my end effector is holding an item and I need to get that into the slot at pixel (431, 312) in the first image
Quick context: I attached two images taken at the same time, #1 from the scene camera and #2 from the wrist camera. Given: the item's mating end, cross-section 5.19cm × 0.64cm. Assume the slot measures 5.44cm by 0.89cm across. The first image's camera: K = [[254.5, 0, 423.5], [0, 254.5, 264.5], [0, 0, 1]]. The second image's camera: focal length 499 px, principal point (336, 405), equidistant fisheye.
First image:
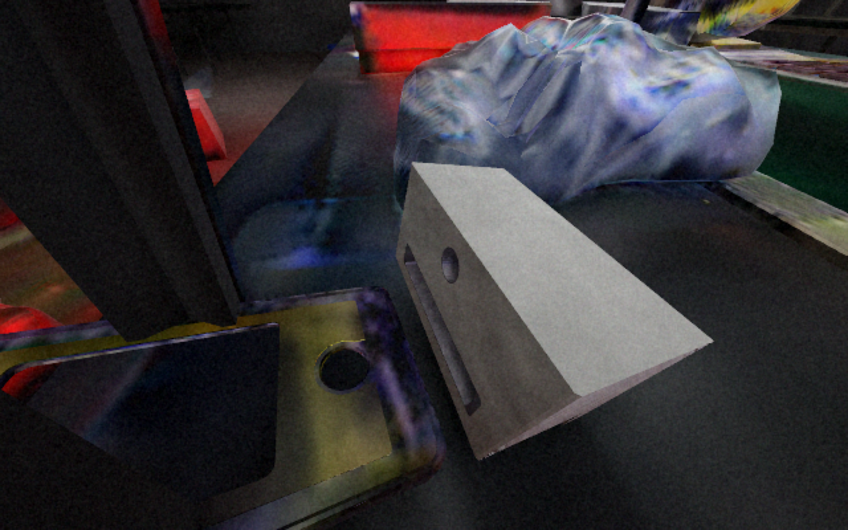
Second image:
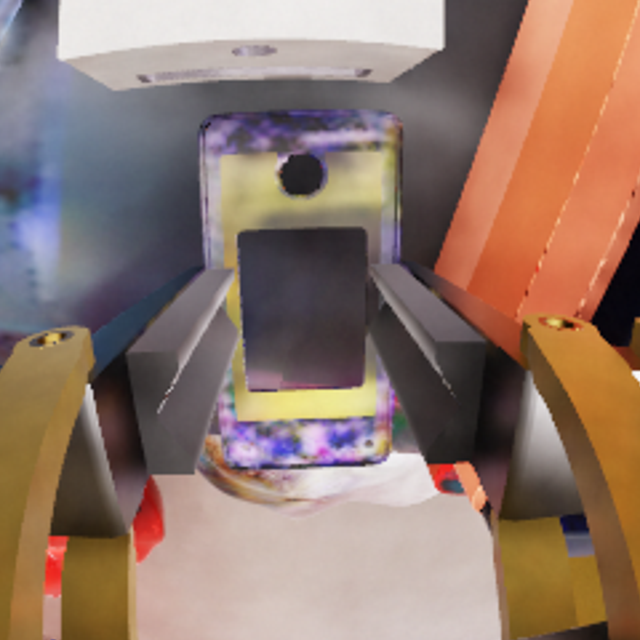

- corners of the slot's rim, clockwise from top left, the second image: (143, 75), (364, 69), (357, 76), (150, 81)
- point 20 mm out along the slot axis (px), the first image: (368, 323)
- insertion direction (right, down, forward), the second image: [0.01, -0.90, -0.44]
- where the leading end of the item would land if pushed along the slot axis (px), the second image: (300, 71)
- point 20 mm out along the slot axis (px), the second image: (254, 145)
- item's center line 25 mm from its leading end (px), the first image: (309, 381)
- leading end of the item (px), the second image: (300, 111)
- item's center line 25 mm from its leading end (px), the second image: (301, 204)
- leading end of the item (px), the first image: (409, 355)
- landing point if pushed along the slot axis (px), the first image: (445, 346)
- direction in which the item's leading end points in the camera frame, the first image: [0.91, -0.10, 0.39]
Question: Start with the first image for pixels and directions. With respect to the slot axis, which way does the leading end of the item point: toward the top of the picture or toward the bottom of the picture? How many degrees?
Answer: up, 1°
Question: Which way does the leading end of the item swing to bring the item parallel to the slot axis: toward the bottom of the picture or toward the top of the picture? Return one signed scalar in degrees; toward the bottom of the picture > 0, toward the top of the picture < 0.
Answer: 1
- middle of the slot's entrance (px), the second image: (254, 71)
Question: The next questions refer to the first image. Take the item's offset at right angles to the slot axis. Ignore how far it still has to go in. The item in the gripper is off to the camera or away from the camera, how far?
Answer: To the camera, 5 mm.
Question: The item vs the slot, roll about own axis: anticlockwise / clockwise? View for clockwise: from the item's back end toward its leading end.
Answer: anticlockwise
